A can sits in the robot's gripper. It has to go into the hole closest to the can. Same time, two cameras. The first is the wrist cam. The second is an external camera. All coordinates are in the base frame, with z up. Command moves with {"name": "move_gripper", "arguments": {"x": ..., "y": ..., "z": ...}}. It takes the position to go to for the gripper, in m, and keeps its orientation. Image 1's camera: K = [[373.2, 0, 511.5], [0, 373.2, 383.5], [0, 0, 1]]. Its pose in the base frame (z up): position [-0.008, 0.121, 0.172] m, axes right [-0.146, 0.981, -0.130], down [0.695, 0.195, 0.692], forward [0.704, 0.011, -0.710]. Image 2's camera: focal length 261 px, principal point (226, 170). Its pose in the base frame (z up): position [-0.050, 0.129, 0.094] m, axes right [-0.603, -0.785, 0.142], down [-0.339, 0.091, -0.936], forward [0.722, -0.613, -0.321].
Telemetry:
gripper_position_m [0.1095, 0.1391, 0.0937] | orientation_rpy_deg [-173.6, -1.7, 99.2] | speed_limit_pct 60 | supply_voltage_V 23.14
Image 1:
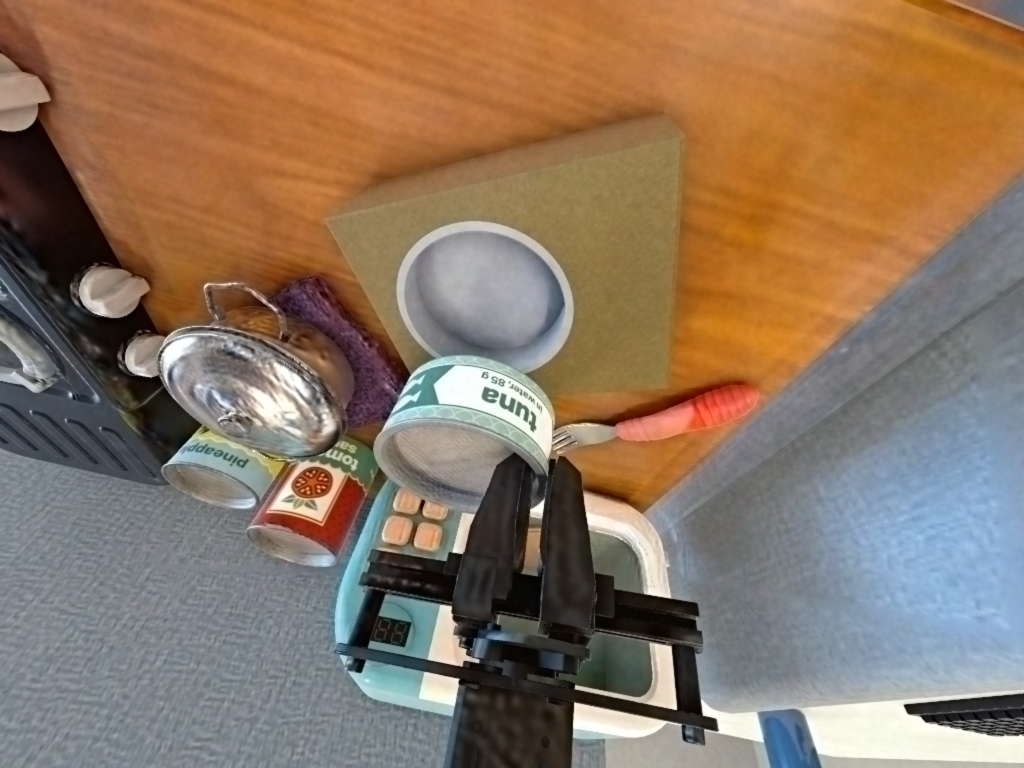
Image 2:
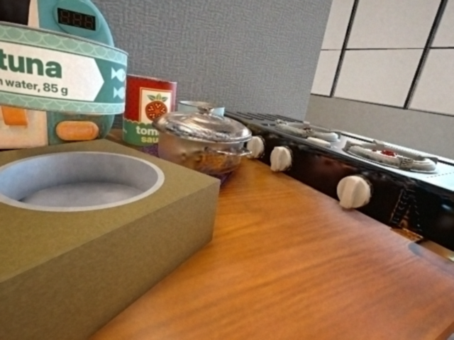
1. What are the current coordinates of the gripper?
[0.1095, 0.1391, 0.0937]

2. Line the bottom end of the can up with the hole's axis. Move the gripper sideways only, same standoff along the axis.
{"name": "move_gripper", "arguments": {"x": 0.0793, "y": 0.1329, "z": 0.0937}}

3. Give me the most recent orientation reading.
[-173.6, -1.7, 99.2]

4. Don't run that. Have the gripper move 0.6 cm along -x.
{"name": "move_gripper", "arguments": {"x": 0.1035, "y": 0.1391, "z": 0.0937}}
